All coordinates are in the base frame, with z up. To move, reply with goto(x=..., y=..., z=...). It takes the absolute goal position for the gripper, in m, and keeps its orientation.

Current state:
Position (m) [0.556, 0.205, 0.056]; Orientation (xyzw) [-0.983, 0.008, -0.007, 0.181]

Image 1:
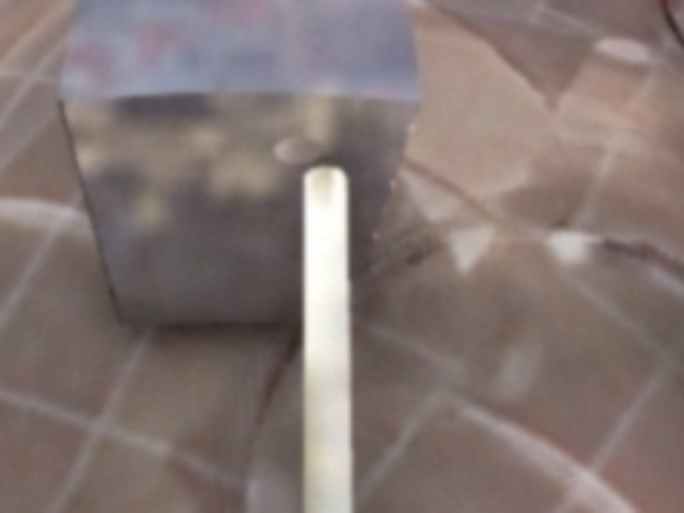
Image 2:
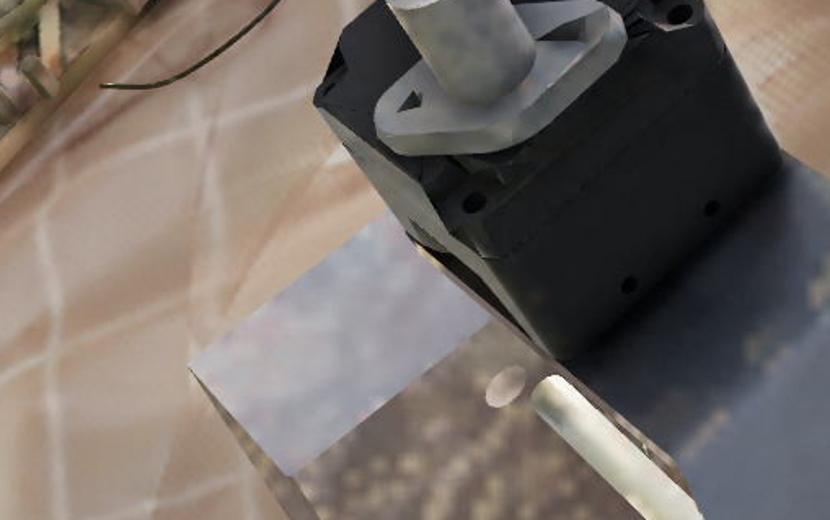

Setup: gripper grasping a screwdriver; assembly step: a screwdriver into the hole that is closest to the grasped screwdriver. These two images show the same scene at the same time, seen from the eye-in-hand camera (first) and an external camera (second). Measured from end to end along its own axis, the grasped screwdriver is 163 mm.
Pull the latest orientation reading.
[-0.983, 0.008, -0.007, 0.181]
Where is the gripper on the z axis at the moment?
0.056 m
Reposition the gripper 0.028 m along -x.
goto(x=0.528, y=0.205, z=0.056)
